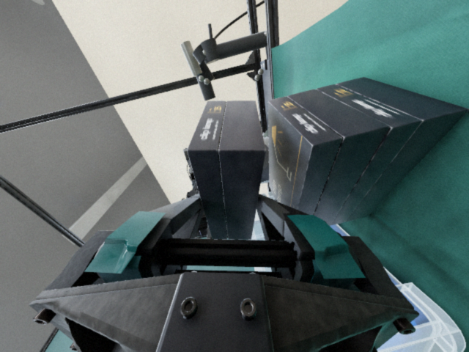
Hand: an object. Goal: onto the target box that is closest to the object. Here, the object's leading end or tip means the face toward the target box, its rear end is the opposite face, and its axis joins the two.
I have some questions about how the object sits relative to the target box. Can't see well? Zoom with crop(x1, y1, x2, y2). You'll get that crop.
crop(110, 0, 400, 290)
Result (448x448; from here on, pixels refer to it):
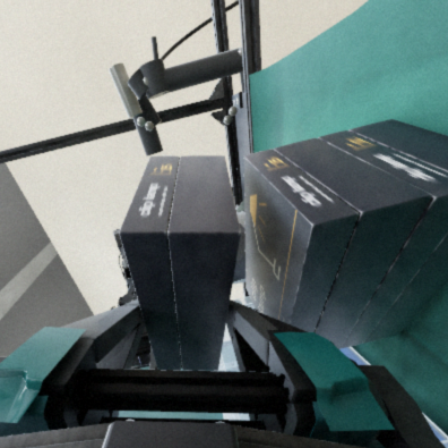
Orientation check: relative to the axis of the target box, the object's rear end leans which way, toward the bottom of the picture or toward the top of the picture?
up
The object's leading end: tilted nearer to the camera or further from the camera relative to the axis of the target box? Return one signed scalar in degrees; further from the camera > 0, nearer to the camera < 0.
0
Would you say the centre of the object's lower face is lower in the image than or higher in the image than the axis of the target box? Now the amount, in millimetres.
higher, 5 mm
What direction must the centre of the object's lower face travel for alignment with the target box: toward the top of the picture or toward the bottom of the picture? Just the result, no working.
down
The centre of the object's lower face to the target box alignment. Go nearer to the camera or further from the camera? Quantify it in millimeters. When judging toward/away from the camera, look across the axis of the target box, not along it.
Can't tell exactly from this view: somewhere between 1 mm nearer and 12 mm further. A closer look or another angle would help.
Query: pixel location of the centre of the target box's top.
(263, 271)
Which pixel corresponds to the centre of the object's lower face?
(221, 274)
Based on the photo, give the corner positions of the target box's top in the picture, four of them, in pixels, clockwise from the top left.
(243, 155), (311, 225), (280, 365), (245, 288)
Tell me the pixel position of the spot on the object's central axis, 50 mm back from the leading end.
(156, 274)
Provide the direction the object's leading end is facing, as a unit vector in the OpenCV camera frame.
[1.00, 0.01, -0.03]
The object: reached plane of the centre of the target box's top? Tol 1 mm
no
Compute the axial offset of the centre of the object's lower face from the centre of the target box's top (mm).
32 mm
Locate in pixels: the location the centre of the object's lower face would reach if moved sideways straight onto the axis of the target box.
(222, 281)
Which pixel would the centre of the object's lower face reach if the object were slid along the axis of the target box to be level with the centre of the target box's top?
(262, 264)
